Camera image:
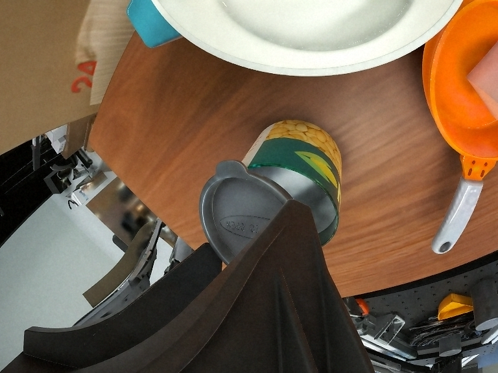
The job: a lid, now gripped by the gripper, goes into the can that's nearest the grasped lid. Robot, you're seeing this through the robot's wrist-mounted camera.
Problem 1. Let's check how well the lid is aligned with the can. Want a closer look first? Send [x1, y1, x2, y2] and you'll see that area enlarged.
[150, 90, 410, 350]
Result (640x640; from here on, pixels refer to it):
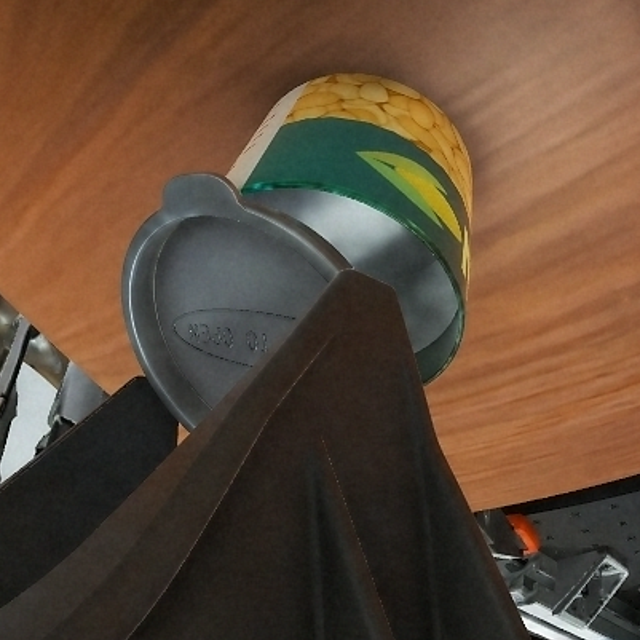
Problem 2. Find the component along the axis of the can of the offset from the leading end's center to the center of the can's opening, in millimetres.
10.4 mm
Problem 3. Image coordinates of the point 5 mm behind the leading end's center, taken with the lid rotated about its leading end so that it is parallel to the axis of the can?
(253, 355)
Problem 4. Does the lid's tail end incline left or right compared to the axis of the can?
left
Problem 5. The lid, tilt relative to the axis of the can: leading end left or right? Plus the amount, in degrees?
right, 18.0 deg
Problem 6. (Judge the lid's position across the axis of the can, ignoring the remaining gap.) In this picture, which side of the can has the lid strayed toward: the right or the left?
It has strayed toward the left.
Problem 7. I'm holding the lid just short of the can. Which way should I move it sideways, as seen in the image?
Right.
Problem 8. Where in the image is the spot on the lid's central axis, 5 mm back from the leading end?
(247, 349)
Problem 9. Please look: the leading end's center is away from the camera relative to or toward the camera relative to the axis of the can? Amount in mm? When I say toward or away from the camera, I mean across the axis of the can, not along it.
away, 2.8 mm
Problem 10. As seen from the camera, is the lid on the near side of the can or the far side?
far
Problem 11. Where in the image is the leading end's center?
(261, 338)
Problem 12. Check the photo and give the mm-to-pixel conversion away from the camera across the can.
3.2
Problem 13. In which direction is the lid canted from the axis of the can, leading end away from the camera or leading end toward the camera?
away
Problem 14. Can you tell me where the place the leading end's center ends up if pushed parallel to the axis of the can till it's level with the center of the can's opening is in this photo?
(276, 304)
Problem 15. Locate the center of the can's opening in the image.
(316, 311)
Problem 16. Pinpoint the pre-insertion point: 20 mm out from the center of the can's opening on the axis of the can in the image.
(289, 381)
